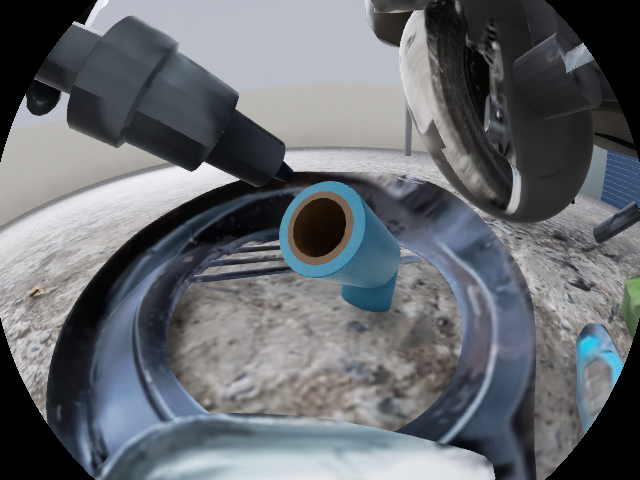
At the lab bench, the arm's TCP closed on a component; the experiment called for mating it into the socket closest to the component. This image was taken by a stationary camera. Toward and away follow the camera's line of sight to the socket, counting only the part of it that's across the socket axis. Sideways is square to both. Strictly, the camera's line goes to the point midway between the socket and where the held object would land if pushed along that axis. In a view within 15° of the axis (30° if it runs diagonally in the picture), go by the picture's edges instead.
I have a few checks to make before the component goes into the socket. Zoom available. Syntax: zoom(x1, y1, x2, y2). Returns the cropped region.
zoom(130, 10, 480, 360)
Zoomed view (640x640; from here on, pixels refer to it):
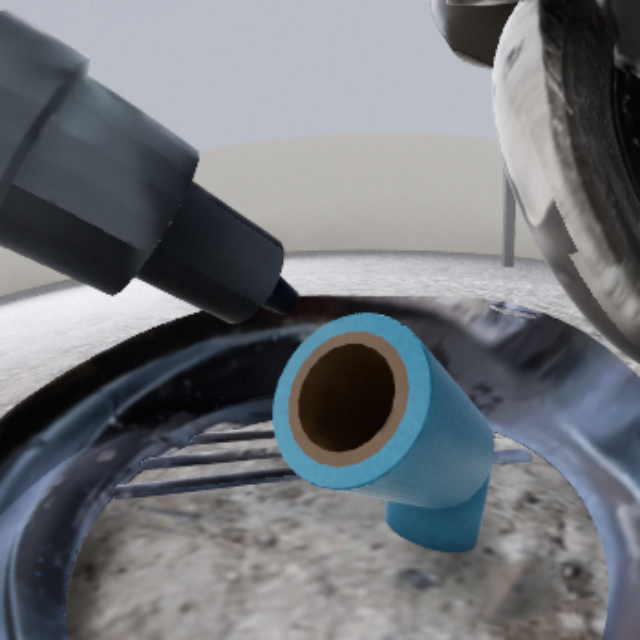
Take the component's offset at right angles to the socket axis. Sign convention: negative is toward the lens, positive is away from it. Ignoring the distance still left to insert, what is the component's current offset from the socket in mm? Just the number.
-4
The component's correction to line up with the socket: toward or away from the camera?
Away
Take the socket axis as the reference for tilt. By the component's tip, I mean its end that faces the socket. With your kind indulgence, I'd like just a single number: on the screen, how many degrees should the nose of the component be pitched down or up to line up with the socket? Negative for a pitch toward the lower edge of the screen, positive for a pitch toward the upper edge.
-3°
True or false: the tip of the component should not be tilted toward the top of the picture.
True
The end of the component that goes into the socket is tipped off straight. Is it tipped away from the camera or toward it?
toward
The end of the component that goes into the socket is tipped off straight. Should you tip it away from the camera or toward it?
away
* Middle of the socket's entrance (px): (343,396)
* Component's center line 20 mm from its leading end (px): (174,231)
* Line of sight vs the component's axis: 52°
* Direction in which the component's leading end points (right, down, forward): [0.56, 0.23, 0.79]
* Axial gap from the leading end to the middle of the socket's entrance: 28 mm
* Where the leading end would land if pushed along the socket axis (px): (379,371)
